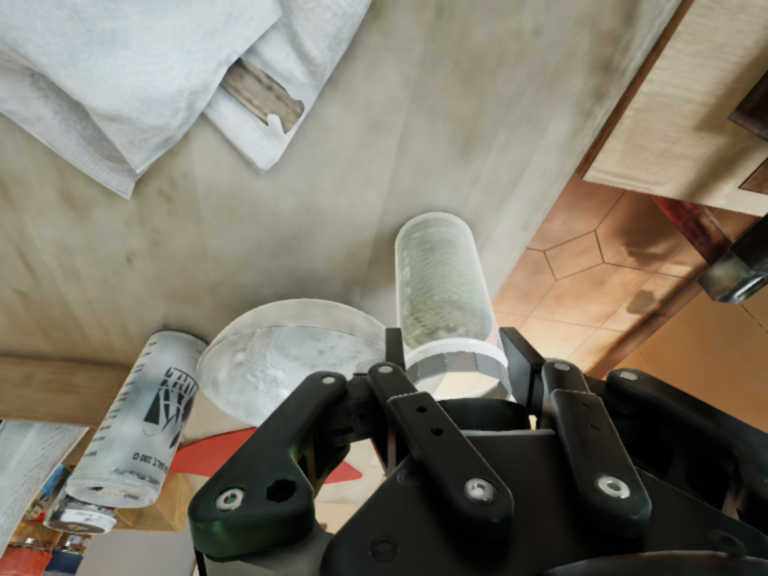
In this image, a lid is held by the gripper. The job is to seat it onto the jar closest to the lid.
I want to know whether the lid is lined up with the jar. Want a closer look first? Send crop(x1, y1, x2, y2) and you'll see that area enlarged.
crop(380, 320, 570, 510)
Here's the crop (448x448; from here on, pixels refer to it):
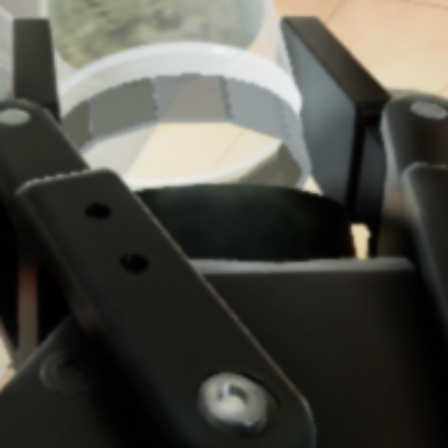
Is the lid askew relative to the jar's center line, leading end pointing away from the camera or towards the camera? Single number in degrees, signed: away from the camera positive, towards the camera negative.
-12
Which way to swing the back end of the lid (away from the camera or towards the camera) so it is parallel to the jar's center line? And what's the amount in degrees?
Towards, 12 degrees
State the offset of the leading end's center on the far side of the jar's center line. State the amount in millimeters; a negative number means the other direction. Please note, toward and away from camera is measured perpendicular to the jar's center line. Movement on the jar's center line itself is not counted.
-0.6
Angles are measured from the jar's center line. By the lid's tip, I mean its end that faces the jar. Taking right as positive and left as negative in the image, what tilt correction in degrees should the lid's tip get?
-2°
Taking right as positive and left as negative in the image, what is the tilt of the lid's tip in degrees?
2°
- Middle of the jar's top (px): (178, 186)
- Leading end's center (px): (189, 227)
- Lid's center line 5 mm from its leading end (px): (193, 259)
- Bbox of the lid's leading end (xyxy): [38, 182, 347, 261]
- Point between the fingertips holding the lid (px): (159, 59)
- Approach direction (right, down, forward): [0.00, -0.71, 0.71]
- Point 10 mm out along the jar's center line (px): (186, 242)
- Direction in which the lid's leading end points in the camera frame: [-0.01, -0.84, 0.55]
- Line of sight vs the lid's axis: 77 degrees
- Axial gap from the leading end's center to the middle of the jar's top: 7.8 mm
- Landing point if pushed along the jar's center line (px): (182, 184)
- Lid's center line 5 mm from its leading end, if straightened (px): (193, 257)
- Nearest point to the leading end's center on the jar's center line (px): (185, 229)
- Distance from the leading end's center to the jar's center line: 0.9 mm
